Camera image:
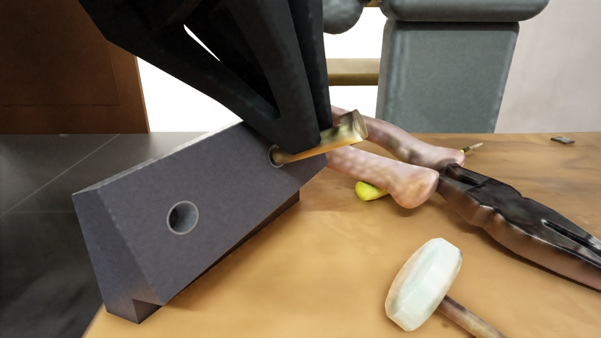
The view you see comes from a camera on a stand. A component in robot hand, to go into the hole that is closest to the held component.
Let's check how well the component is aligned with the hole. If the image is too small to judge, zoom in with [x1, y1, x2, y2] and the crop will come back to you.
[240, 110, 350, 220]
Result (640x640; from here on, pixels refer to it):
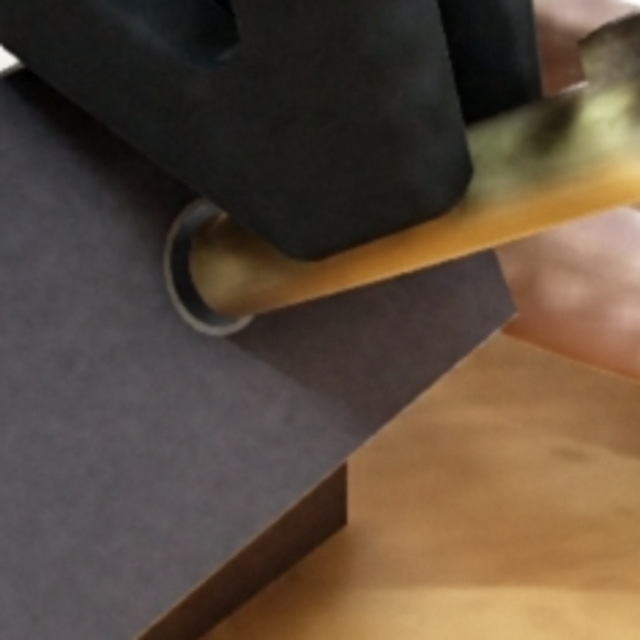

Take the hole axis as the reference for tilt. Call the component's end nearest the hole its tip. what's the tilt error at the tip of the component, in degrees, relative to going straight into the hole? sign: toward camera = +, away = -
-2°

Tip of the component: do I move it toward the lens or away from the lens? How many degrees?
Toward the lens, 2°

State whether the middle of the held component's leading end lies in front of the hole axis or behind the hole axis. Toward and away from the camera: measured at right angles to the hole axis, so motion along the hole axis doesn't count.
In front

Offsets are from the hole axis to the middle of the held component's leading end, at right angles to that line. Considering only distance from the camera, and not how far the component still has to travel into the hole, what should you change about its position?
Move it farther from the camera

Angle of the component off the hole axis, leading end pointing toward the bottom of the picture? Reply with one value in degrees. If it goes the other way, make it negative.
+4

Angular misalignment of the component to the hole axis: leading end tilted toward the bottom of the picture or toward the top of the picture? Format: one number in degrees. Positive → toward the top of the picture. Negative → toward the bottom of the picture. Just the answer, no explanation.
-4

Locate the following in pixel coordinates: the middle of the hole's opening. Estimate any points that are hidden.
(217, 265)

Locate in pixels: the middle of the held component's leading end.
(222, 267)

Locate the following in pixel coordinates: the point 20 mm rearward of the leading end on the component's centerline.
(436, 198)

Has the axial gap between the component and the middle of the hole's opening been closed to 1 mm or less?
Yes

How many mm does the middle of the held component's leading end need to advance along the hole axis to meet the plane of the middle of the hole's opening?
1.0 mm

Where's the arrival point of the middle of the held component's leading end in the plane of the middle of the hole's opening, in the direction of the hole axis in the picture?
(212, 269)

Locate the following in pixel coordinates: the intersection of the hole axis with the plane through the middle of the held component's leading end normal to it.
(227, 263)
